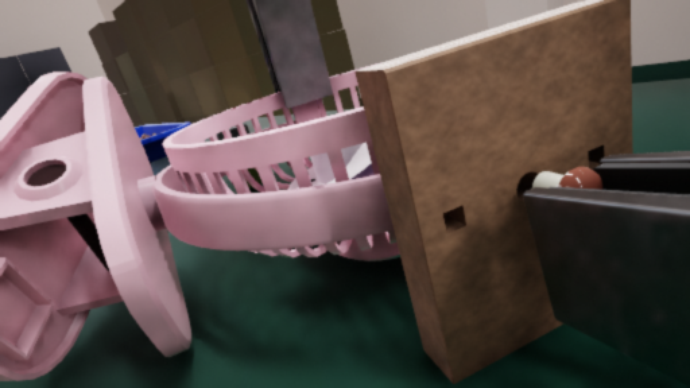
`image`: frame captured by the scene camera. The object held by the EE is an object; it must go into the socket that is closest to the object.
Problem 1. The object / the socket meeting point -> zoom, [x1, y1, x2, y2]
[470, 110, 610, 250]
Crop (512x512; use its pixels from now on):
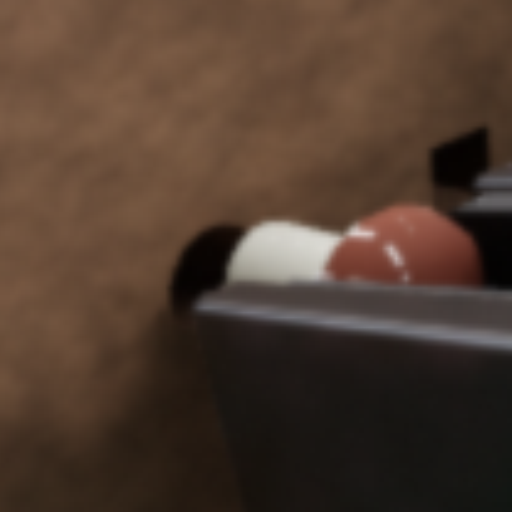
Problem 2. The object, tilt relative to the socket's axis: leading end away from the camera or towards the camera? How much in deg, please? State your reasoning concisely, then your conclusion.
If it were straight, the object would be seen about 48° from end-on
It's seen about 48° from end-on
Its rear end leans 48 - 48 = 0°
Answer: 0°
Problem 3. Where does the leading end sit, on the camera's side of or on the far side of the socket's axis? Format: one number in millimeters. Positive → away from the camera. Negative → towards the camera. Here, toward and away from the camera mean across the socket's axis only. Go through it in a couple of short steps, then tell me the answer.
Leading end at (267, 273), socket at (216, 280)
Gap along the axis ≈ 4.3 mm
Pushed straight in, it lands at (217, 258)
Its miss has a component of 6.6 px towards the camera
Scale that way ≈ 11.17 px/mm
Offset = 6.6 / 11.17 = 0.6 mm
Answer: -0.6
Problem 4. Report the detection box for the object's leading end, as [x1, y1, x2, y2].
[226, 222, 307, 323]
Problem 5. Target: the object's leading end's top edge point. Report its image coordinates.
(286, 222)
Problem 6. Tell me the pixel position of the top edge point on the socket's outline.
(237, 224)
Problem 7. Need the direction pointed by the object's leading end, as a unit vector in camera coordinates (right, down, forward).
[-0.35, -0.25, 0.90]
